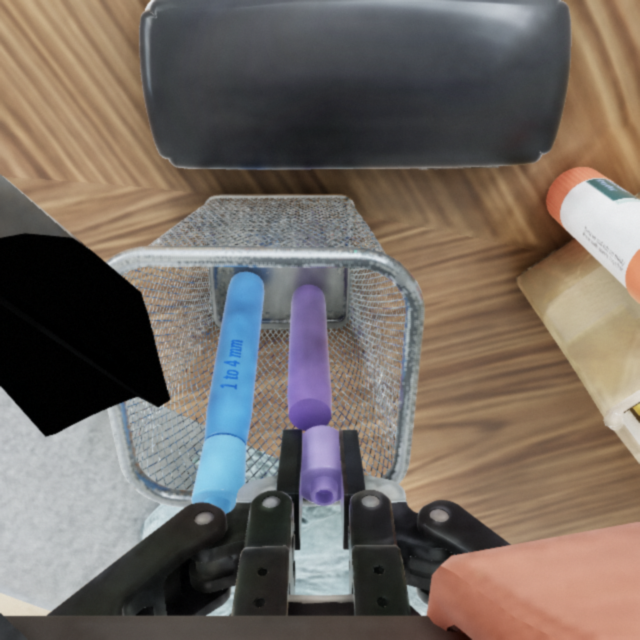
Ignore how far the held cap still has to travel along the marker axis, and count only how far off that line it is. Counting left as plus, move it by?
4 mm
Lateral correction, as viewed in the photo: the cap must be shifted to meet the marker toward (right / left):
Left
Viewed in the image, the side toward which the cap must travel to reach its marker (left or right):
Left
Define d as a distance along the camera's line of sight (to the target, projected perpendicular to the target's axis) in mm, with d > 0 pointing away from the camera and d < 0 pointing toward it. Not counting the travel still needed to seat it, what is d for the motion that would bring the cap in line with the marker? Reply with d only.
-7
